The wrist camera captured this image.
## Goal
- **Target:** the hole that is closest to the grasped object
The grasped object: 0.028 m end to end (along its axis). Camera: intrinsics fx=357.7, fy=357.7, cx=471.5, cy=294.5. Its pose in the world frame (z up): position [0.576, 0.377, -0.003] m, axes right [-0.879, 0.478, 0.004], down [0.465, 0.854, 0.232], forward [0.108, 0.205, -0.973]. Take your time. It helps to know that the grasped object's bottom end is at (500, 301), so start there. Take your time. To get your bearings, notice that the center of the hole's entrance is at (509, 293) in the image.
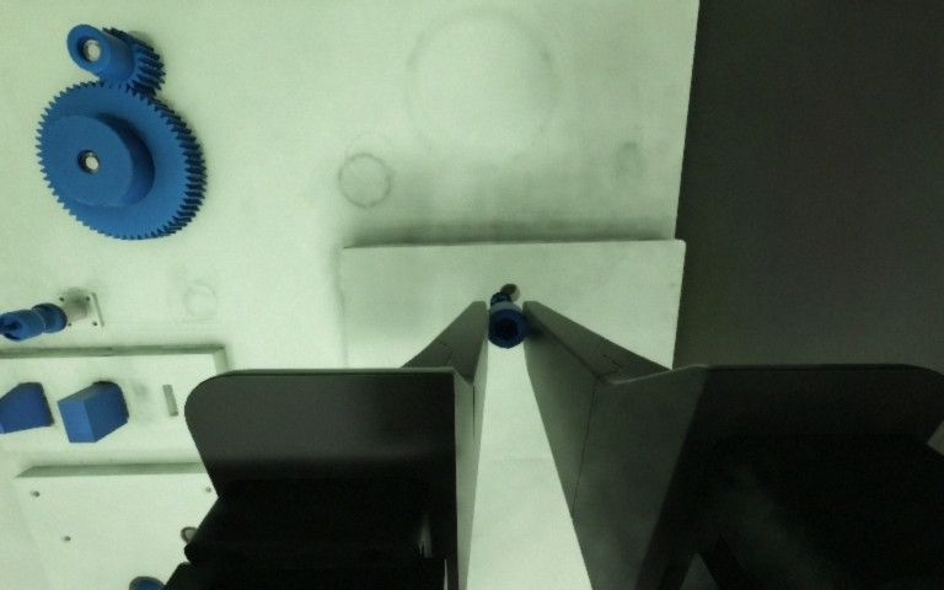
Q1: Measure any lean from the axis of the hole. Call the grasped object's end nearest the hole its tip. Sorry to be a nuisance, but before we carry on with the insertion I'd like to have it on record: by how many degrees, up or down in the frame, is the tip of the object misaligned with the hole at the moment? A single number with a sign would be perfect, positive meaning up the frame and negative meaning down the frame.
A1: +2°
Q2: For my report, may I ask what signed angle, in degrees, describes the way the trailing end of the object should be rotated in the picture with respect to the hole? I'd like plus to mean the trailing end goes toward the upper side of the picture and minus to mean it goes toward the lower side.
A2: +2°
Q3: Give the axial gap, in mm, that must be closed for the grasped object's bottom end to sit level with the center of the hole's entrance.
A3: Can't tell exactly from nearly end-on: probably 15 to 31 mm. A side view would help.
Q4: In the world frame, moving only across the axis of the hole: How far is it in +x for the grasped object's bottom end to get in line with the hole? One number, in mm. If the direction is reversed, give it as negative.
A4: -4.0
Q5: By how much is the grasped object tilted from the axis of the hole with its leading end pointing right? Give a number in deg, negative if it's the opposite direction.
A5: 1
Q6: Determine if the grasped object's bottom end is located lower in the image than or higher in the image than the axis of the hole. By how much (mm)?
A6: Higher, 3.4 mm
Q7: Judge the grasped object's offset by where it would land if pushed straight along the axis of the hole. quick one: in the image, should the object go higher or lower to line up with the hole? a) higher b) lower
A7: b
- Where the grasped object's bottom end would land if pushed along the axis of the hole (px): (495, 286)
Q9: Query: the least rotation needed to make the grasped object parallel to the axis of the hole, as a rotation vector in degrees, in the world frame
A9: [1, -2, 0]
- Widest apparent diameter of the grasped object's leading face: 22 px
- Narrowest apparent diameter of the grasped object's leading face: 21 px
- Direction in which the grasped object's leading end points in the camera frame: [0.02, -0.26, 0.96]
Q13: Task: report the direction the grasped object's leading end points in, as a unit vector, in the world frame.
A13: [-0.03, -0.02, -1.00]
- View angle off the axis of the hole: 15°
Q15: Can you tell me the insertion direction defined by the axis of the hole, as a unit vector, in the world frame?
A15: [0.00, 0.00, -1.00]
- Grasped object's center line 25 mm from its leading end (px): (505, 325)
